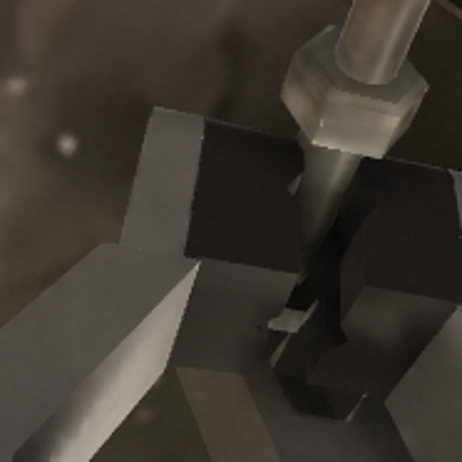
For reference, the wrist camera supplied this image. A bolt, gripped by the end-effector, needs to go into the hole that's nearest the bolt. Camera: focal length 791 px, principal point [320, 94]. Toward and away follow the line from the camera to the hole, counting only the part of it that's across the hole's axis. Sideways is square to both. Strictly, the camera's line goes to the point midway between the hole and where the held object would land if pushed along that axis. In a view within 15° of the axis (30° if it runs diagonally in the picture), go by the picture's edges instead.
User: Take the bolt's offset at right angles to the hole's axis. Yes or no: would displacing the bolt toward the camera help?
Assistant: Yes

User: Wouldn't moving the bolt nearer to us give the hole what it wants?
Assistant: Yes

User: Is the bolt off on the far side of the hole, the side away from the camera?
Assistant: Yes

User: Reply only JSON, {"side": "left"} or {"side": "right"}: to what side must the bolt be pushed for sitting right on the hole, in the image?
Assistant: {"side": "right"}

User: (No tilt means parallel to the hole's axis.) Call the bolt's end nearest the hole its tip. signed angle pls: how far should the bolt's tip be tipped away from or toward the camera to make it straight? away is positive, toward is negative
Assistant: +4°

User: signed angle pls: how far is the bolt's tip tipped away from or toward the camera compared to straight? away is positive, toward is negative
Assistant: -4°
